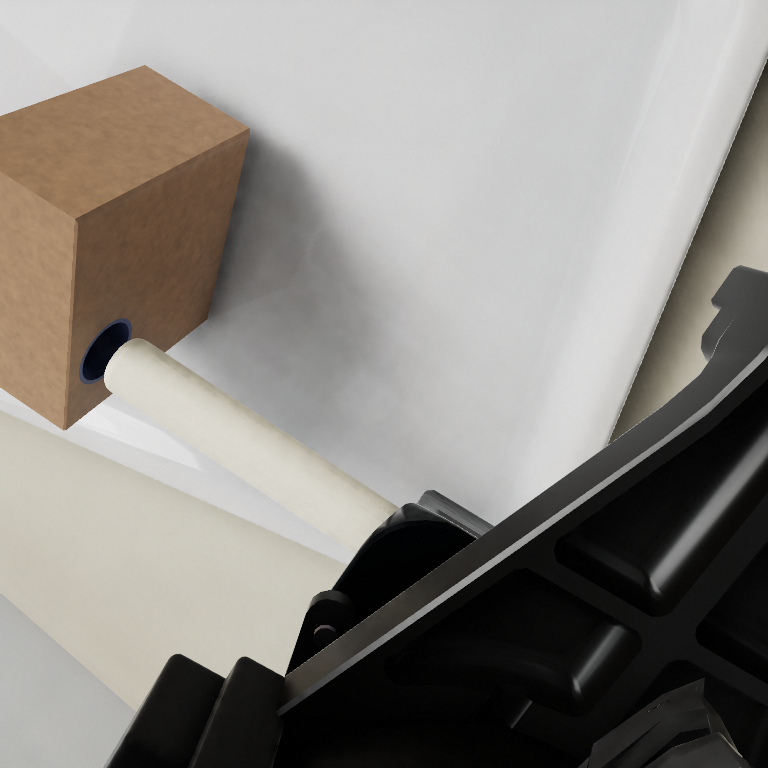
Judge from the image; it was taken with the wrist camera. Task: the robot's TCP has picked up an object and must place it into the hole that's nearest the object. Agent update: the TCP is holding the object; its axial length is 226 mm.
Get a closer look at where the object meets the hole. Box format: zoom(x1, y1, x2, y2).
zoom(0, 180, 330, 510)
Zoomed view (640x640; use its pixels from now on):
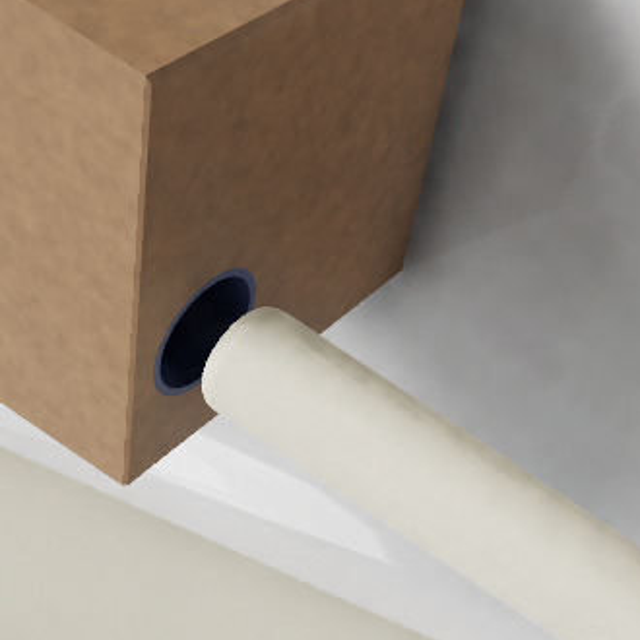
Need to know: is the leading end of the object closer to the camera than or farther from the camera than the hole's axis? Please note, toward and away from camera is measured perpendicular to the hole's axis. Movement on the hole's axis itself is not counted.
Closer
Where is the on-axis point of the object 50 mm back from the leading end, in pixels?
[584, 582]
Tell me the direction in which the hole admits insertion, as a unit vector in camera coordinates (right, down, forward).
[-0.84, -0.53, 0.11]
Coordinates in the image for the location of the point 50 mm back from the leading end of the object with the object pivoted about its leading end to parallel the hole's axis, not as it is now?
[582, 580]
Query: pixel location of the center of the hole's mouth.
[206, 332]
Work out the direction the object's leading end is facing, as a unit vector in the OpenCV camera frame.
[-0.84, -0.55, 0.04]
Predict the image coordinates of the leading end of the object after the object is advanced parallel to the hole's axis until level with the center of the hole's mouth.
[190, 321]
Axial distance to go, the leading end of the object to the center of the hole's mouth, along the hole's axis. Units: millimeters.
6.0 mm
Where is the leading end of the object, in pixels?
[230, 348]
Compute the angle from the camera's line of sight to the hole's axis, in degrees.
65 degrees
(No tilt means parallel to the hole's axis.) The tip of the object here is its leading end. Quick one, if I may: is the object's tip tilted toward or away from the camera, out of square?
Toward
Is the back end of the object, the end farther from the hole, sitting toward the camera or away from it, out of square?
Away from it
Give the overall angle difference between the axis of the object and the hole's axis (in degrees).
5 degrees
